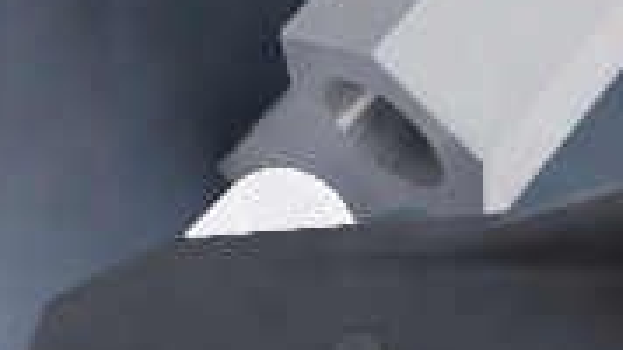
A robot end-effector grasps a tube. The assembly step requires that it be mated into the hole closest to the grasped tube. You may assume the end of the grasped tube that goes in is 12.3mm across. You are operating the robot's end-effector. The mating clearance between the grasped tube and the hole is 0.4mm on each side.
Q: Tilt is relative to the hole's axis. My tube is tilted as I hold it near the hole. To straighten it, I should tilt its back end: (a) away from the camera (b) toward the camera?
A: a
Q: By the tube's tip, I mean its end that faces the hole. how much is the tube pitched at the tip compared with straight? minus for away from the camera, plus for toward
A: -15°
